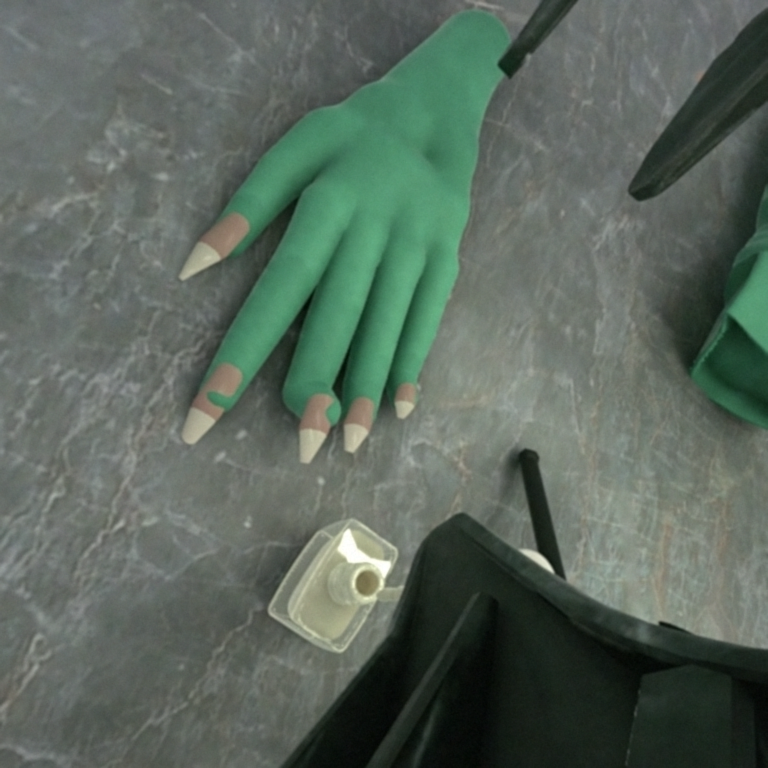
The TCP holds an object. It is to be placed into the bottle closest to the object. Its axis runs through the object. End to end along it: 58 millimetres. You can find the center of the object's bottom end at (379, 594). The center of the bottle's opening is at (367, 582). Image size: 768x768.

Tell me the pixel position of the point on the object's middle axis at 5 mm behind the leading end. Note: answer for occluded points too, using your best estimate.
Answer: (388, 594)

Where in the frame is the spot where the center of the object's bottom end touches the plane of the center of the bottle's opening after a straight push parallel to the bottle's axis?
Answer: (367, 594)

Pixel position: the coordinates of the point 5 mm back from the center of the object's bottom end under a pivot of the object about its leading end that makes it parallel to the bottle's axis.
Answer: (387, 594)
